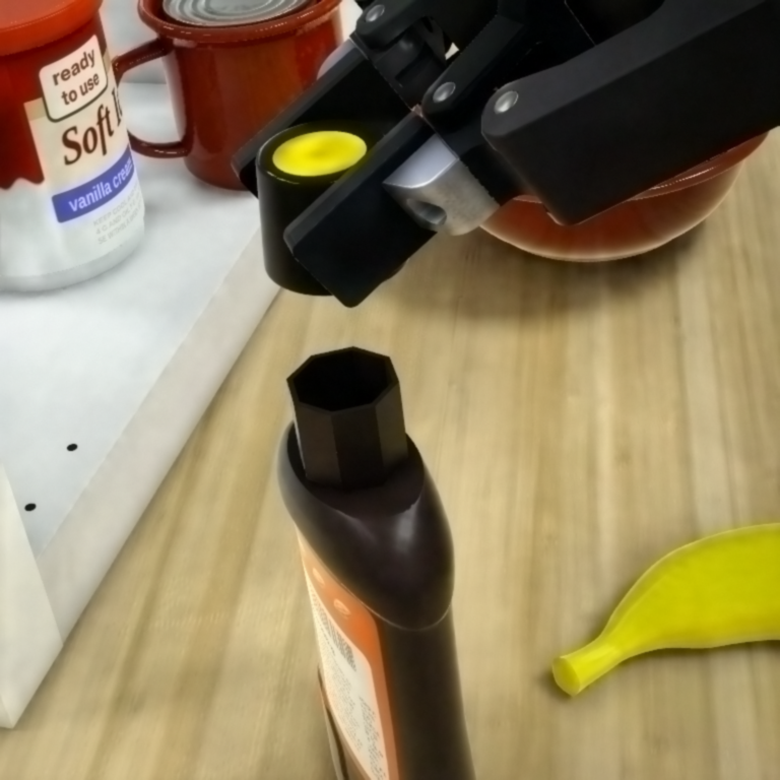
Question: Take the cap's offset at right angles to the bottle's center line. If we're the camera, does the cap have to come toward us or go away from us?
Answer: toward us

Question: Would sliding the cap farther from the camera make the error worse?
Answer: Yes

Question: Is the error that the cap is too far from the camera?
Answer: Yes

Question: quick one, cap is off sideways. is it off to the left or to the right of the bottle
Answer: to the right

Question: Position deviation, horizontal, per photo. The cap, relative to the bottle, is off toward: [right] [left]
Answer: Right
